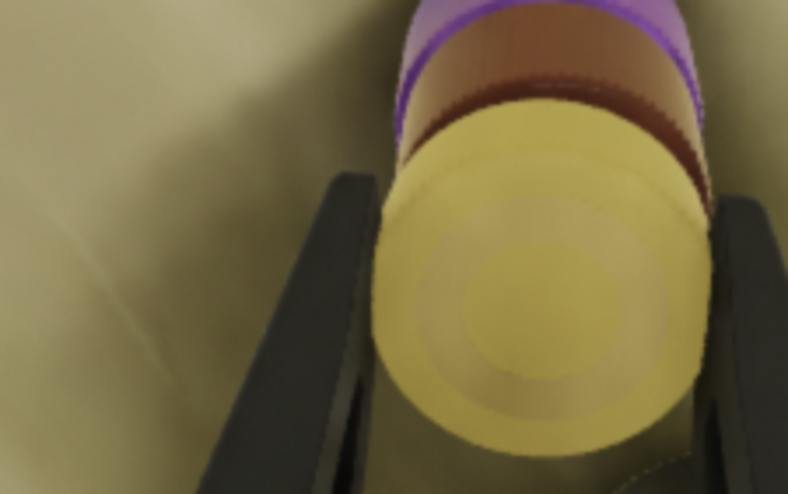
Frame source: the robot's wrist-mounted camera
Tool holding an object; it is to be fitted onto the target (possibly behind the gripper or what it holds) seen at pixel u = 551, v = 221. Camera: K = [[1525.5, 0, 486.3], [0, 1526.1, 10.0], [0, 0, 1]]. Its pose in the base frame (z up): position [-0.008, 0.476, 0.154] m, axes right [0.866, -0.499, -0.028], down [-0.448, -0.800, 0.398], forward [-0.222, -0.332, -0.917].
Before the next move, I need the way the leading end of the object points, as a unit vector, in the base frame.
[-0.02, -0.08, -1.00]

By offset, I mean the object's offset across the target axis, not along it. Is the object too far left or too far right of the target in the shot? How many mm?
Left, 1 mm

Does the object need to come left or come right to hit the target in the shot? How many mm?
Right, 1 mm

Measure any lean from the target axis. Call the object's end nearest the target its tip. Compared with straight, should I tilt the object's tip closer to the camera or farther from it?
Closer to the camera.

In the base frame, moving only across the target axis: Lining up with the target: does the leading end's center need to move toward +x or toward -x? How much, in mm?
+x, 1 mm

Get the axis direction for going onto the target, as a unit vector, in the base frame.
[0.00, 0.00, -1.00]

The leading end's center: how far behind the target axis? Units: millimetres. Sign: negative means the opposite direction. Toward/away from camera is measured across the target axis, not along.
1

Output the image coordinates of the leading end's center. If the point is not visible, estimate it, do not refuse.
[543, 252]

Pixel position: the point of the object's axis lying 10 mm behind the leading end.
[541, 309]

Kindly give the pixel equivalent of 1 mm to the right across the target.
11.0

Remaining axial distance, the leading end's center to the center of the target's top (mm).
4 mm

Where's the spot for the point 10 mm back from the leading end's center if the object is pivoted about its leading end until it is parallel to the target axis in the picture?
[544, 317]

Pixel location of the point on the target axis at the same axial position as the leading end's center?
[552, 246]

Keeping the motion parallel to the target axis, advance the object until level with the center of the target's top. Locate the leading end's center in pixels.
[543, 226]
